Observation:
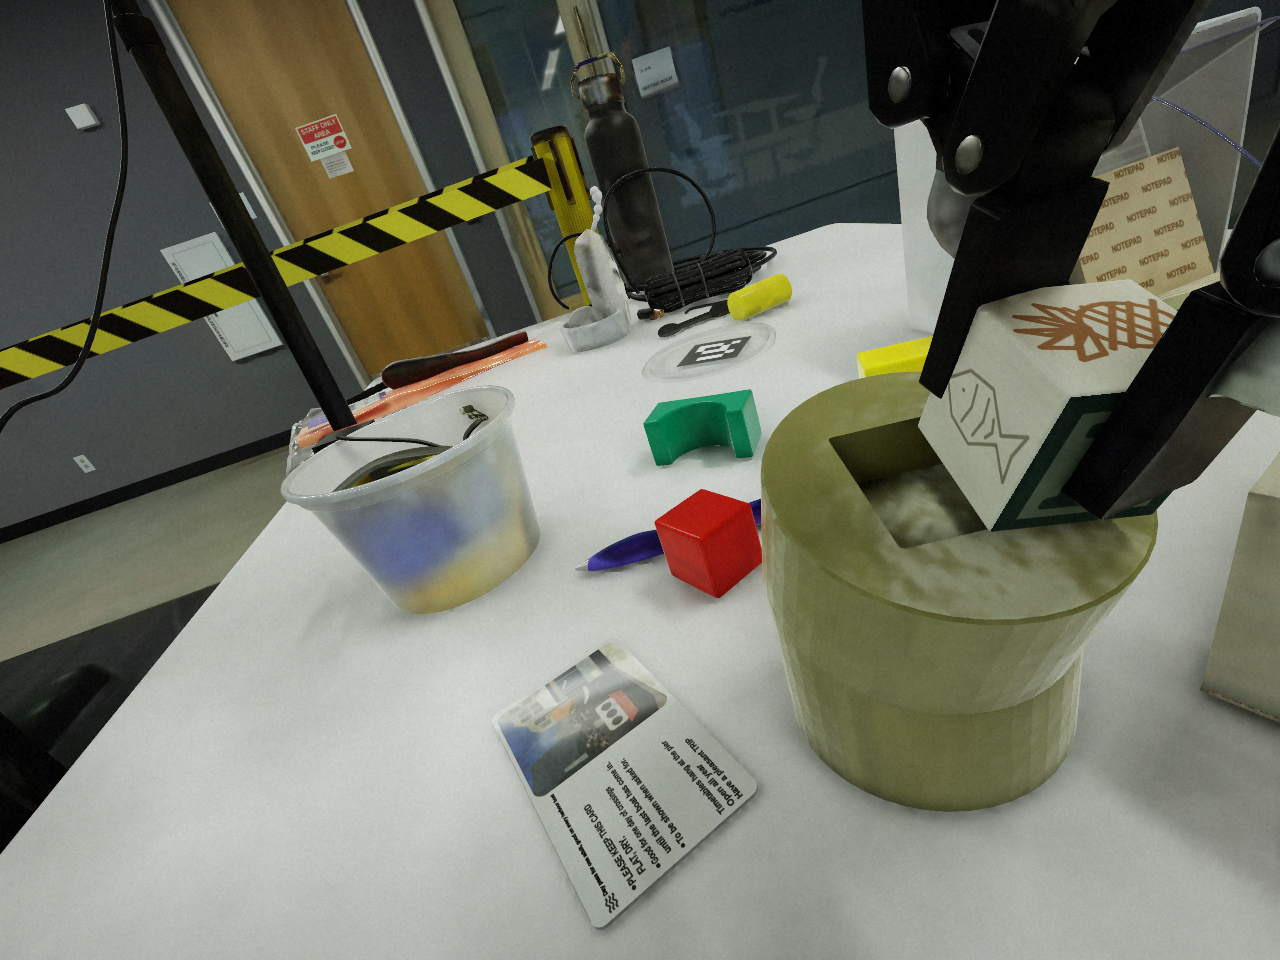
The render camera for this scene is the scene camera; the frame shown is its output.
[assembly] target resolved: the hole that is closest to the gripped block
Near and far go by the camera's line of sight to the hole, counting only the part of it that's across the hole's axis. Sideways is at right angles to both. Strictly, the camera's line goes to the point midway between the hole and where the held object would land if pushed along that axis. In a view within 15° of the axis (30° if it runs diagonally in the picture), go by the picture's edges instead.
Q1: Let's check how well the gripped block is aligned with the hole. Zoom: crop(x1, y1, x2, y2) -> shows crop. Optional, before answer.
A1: crop(590, 160, 1280, 850)
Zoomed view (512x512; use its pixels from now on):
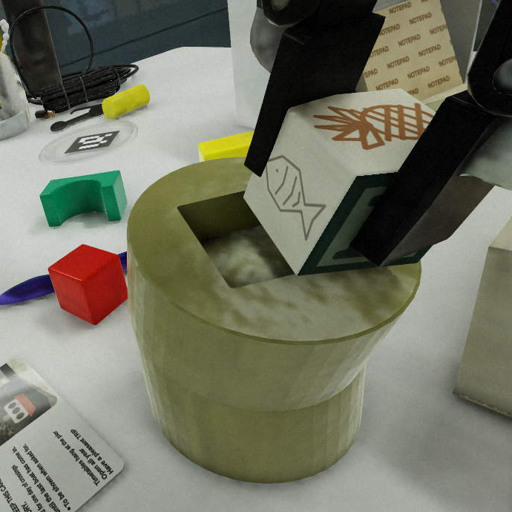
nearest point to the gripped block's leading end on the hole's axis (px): (263, 213)
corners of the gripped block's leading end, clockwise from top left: (241, 197), (343, 186), (418, 264), (295, 278)
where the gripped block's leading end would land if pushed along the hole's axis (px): (314, 245)
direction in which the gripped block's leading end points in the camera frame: [0.06, 0.70, 0.71]

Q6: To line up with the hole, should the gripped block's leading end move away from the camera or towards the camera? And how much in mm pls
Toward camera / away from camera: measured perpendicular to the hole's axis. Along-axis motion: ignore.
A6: away, 0.2 mm
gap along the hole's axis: 6.5 mm
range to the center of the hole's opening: 14.1 cm

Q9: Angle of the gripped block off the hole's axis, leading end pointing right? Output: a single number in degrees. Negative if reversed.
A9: -5

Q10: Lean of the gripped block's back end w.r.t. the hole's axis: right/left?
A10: right
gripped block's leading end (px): (321, 228)

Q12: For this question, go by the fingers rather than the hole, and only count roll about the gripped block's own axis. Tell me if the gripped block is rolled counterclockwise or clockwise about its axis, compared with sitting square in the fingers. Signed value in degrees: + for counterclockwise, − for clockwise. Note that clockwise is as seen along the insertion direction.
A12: -15
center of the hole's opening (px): (258, 230)

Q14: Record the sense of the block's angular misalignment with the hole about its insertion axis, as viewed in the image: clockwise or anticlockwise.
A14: clockwise

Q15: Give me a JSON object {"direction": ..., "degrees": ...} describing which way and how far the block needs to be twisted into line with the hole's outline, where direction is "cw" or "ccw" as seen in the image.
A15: {"direction": "ccw", "degrees": 5}
